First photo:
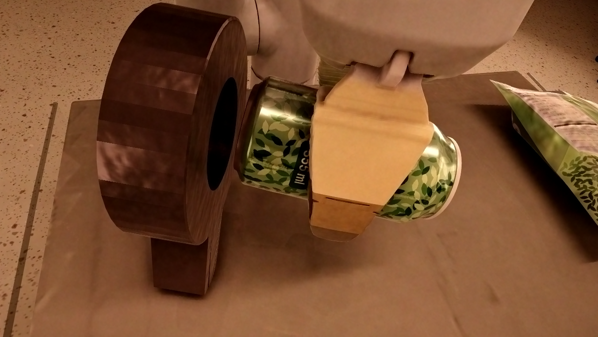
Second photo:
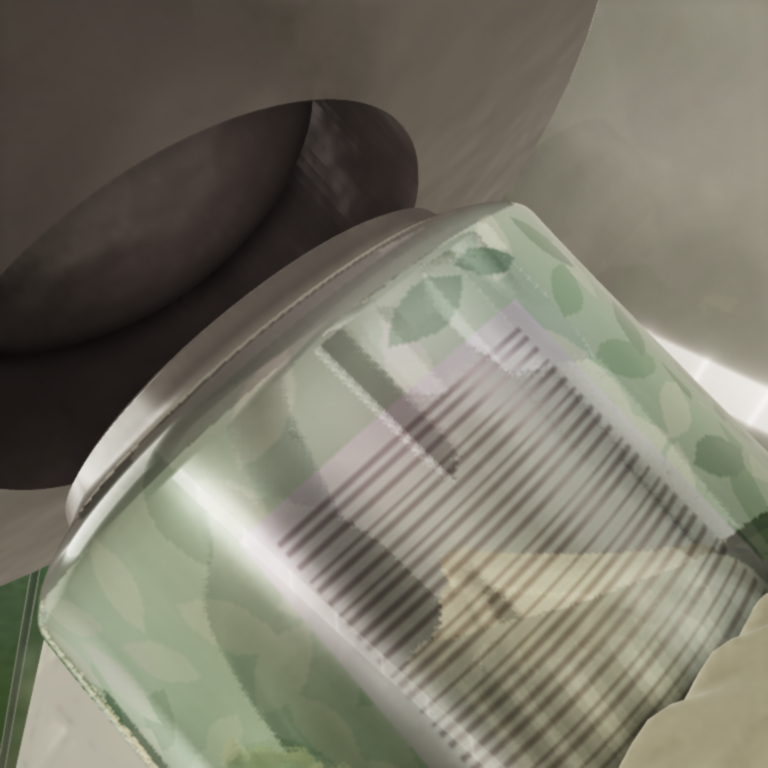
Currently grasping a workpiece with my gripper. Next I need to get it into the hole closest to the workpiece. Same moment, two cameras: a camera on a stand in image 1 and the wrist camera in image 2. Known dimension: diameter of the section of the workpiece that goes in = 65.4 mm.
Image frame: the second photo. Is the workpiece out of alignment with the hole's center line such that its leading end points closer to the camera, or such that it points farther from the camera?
closer
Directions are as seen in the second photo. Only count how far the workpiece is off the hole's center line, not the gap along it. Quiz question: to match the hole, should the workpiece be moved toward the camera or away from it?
Away from it
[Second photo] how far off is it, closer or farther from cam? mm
closer, 6.8 mm
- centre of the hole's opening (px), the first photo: (224,135)
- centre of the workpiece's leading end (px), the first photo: (244,127)
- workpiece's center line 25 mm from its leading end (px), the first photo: (285,138)
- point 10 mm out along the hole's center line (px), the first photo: (241,138)
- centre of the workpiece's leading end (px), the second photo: (269,371)
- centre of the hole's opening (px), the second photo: (224,324)
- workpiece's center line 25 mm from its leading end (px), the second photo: (414,535)
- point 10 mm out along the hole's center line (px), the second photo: (270,382)
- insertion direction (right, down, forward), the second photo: [-0.63, -0.75, 0.18]
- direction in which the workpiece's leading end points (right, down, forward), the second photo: [-0.67, -0.74, 0.09]
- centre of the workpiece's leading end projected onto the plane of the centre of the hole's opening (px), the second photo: (214,302)
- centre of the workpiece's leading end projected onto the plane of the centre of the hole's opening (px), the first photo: (225,123)
